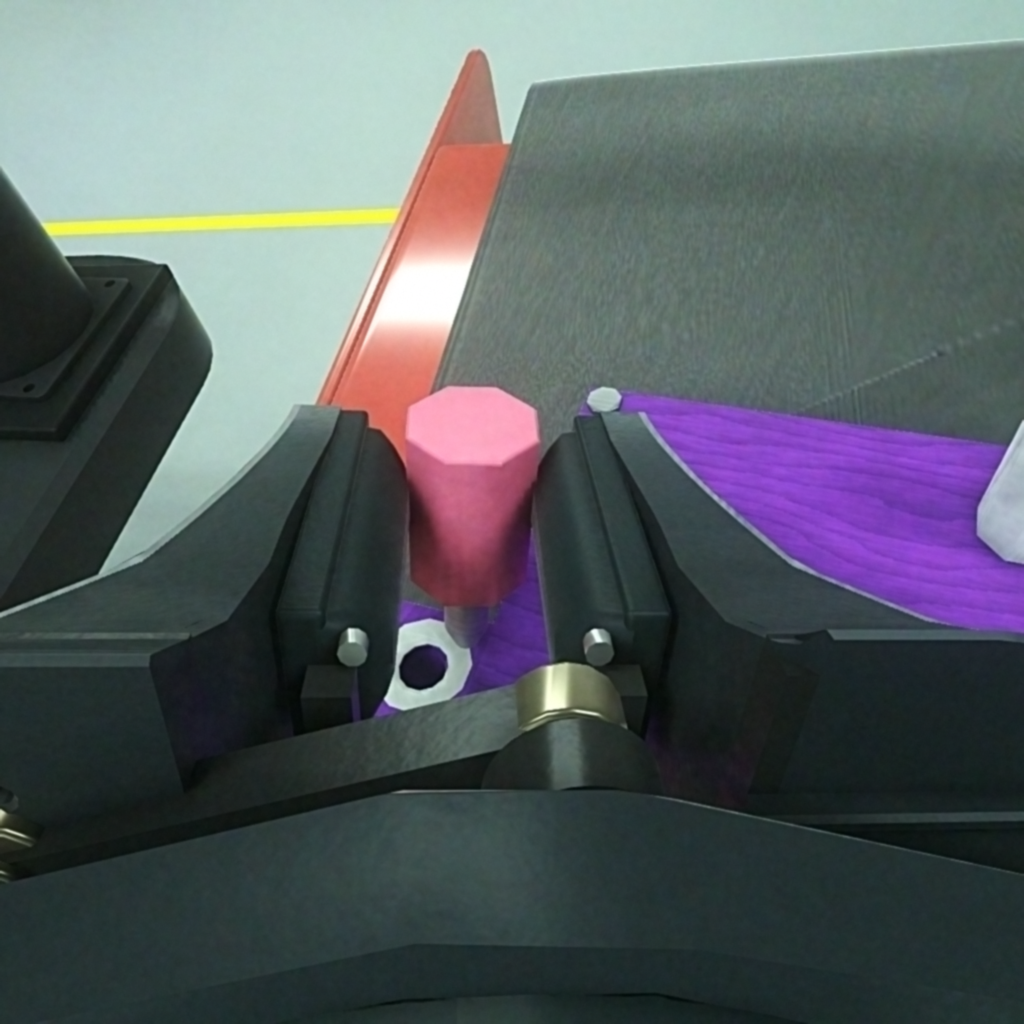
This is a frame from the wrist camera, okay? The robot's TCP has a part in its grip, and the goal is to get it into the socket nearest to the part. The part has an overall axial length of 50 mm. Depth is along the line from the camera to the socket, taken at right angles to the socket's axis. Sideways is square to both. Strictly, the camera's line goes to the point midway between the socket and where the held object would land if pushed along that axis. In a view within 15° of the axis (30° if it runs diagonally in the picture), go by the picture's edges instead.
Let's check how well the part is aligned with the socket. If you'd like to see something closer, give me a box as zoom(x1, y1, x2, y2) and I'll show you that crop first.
zoom(350, 520, 630, 800)
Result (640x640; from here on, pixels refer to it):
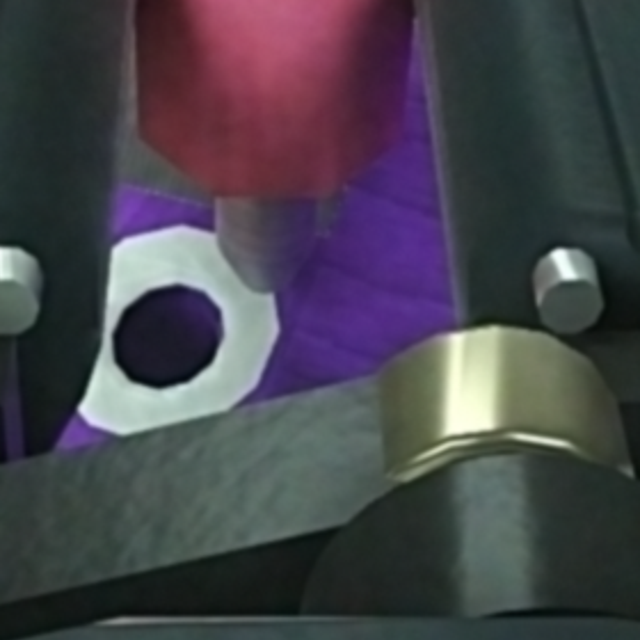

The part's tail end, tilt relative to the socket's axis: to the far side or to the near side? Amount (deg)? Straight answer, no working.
far side, 5°

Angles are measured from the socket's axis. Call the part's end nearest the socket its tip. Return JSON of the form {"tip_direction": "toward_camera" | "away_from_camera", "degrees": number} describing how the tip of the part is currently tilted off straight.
{"tip_direction": "toward_camera", "degrees": 5}
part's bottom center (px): (264, 275)
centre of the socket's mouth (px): (164, 329)
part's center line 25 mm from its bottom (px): (272, 57)
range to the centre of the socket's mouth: 15.4 cm
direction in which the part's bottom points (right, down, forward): [-0.06, 0.74, 0.67]
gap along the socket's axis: 4.5 mm
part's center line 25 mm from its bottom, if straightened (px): (193, 110)
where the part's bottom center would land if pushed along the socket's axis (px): (275, 300)
